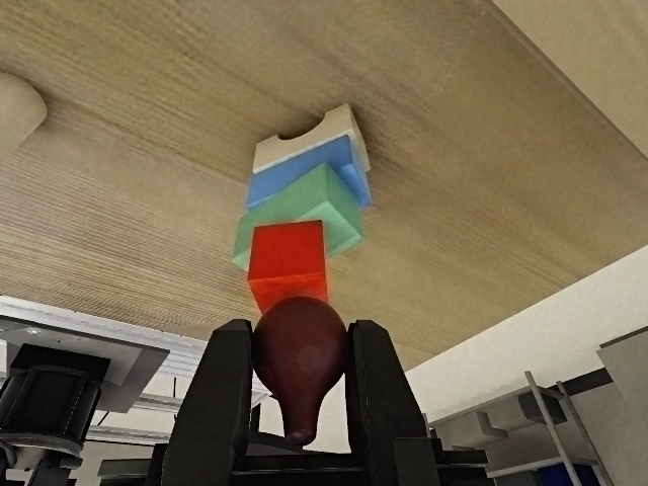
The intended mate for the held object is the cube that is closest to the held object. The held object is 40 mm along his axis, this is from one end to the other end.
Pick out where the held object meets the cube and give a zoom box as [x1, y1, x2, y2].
[160, 146, 500, 486]
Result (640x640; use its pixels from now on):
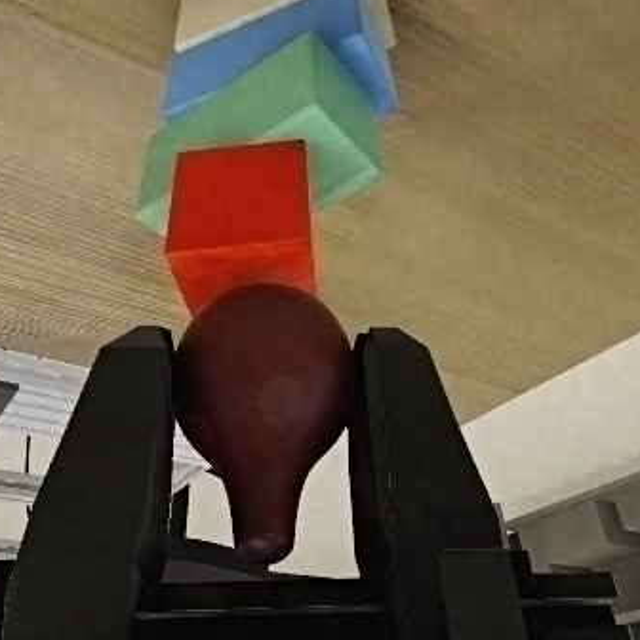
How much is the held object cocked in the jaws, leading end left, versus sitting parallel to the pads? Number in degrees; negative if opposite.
0
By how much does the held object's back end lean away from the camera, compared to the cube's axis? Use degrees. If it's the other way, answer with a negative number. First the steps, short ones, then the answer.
If it were straight, the held object would be seen about 61° from end-on
It's seen about 49° from end-on
Its back end leans 61 - 49 = 12° closer to the camera, so its leading end points farther from the camera
Answer: -12
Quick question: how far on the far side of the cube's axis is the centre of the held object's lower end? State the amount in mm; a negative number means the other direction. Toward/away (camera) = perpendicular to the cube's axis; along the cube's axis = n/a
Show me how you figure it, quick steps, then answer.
Leading end at (264, 337), cube at (248, 288)
Gap along the axis ≈ 15.4 mm
Pushed straight on, it lands at (264, 269)
Its miss has a component of 18.7 px closer to the camera
Scale that way ≈ 2.76 px/mm
Offset = 18.7 / 2.76 = 6.8 mm
Answer: -6.8
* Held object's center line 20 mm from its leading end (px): (264, 432)
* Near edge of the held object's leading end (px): (266, 280)
